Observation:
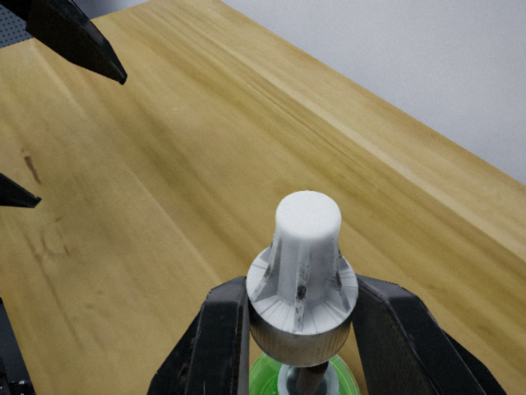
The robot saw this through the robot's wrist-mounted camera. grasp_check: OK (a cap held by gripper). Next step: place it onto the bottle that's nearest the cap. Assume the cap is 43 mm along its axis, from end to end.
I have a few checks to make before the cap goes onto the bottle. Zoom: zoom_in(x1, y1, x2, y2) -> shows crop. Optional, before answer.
zoom_in(200, 205, 390, 395)
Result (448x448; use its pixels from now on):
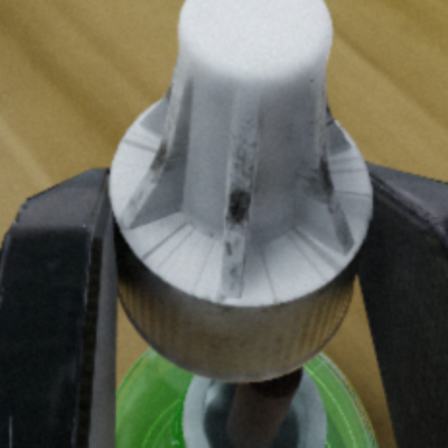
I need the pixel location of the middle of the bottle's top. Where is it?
[273, 366]
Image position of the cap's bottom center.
[232, 261]
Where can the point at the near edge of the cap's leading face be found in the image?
[197, 376]
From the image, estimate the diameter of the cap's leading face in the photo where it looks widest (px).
242
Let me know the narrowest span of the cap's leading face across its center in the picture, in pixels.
220
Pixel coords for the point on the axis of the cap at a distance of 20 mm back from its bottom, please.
[241, 165]
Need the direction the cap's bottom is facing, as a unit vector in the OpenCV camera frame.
[0.02, 0.72, 0.70]
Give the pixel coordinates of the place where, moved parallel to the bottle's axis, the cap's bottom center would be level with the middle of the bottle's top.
[228, 282]
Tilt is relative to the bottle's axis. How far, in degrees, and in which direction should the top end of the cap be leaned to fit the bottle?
3° to the right
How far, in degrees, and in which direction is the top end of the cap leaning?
3° to the left
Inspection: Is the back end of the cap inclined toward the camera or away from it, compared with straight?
The back end is inclined 6° away from the camera.
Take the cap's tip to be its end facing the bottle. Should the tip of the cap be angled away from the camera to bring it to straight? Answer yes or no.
yes
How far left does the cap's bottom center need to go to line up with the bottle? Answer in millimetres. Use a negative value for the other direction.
-7.8
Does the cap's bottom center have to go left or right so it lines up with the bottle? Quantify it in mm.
7.8 mm right
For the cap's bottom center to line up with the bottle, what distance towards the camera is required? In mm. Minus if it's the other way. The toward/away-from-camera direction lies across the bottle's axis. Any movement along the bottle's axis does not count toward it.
7.8
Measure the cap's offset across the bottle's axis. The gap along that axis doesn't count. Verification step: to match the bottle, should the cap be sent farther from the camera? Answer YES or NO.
NO
